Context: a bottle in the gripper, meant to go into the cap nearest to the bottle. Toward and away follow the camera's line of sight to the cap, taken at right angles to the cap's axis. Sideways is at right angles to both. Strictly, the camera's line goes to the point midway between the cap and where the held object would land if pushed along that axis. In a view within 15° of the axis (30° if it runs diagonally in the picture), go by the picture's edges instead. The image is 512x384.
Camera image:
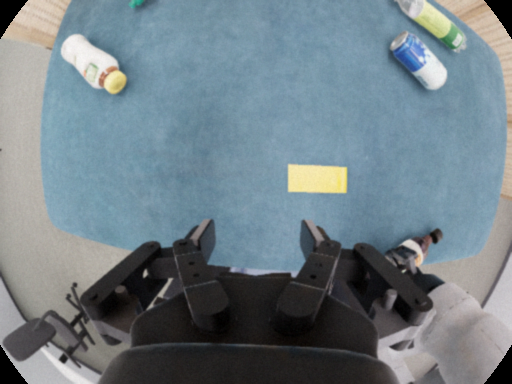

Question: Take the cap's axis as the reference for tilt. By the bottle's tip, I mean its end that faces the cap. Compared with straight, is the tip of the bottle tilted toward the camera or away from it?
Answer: The tip is tilted 7.6° away from the camera.

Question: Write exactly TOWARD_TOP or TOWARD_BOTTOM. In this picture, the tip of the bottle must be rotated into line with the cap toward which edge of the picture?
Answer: TOWARD_BOTTOM

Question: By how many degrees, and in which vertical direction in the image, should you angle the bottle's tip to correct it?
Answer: 5.4° down
